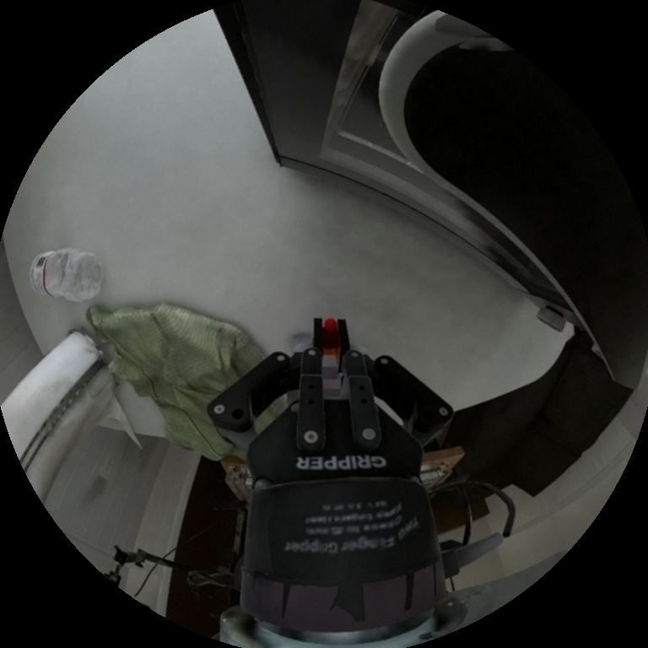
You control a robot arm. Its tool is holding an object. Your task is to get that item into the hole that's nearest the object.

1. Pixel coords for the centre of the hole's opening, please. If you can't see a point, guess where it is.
[328, 372]
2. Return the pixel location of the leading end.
[327, 350]
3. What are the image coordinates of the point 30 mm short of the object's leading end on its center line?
[330, 319]
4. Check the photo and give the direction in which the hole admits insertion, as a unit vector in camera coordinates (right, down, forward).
[-0.07, 0.88, 0.47]
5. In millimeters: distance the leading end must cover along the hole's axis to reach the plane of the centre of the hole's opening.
23.7 mm
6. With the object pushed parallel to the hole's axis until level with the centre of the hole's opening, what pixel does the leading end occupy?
[325, 372]
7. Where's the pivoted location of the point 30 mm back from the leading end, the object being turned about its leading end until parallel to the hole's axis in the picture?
[330, 317]
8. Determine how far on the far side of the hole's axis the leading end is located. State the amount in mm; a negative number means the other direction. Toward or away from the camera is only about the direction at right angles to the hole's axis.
+0.2
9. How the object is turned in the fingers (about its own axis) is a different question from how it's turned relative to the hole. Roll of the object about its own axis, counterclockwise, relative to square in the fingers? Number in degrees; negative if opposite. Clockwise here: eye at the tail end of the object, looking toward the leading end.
+1.7
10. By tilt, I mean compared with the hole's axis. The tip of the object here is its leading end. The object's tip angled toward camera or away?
away
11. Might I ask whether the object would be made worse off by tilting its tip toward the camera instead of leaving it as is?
No
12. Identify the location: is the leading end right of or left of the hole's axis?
Left
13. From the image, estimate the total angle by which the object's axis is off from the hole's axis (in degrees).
6.8°
